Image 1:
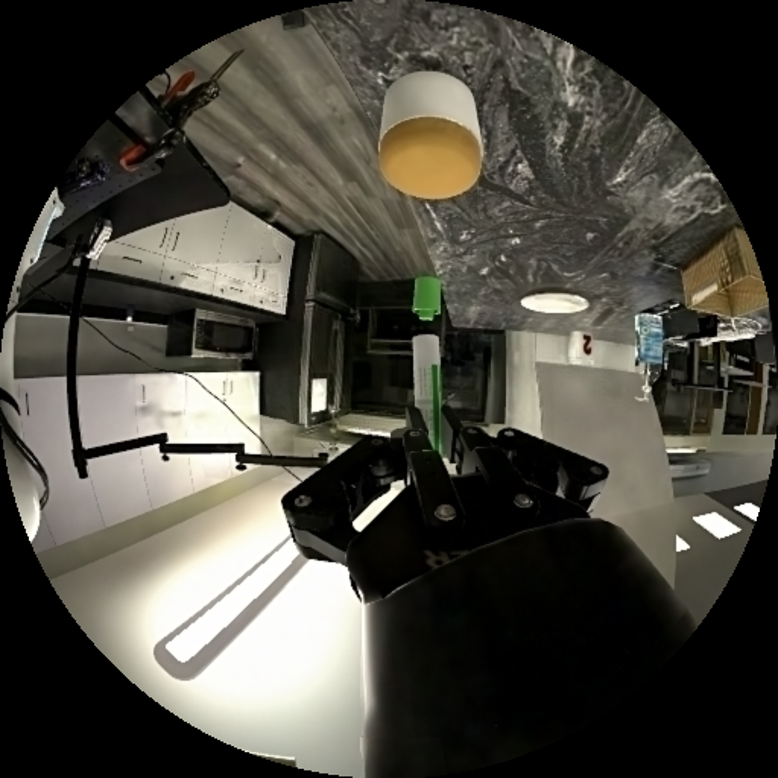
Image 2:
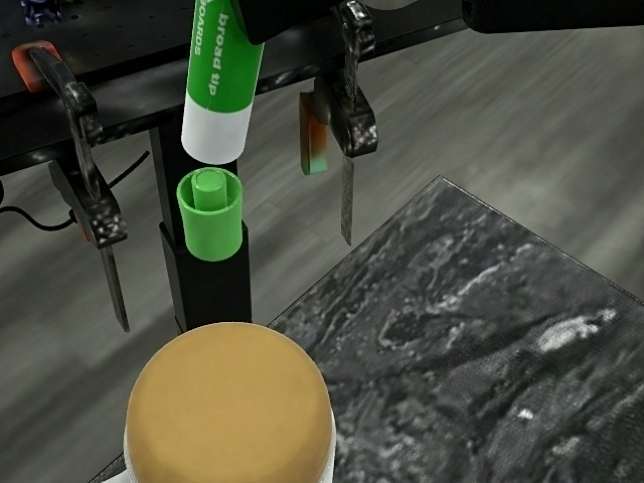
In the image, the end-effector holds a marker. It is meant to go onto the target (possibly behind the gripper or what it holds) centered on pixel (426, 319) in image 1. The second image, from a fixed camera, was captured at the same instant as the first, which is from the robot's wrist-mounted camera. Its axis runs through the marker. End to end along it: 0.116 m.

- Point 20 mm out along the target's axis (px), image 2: x=204, y=125
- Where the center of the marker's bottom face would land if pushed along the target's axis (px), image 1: x=426, y=318
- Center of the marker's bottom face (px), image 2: x=212, y=143
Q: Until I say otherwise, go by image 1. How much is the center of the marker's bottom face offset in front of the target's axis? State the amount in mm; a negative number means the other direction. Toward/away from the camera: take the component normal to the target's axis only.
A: 2
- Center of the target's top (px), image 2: x=208, y=178
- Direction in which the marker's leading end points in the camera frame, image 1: [-0.03, -1.00, 0.06]
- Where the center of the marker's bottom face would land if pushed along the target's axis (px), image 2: x=215, y=175
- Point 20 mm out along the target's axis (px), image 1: x=424, y=349
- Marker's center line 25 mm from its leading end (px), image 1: x=427, y=375
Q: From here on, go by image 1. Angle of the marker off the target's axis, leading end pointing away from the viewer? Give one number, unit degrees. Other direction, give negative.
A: 7
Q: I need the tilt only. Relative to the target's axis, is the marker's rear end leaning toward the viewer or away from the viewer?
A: Toward
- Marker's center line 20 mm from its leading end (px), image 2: x=221, y=86
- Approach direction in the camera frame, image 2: [-0.05, 0.64, 0.77]
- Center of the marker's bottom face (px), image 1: x=425, y=337
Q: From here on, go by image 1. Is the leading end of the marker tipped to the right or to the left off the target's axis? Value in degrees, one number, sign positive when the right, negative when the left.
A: -6
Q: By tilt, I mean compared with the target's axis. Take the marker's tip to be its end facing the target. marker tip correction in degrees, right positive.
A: 6
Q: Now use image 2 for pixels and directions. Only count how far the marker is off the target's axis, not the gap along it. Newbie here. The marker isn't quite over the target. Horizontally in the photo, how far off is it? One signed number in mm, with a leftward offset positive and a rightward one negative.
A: -2 mm
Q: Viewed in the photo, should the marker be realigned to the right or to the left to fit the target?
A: Left
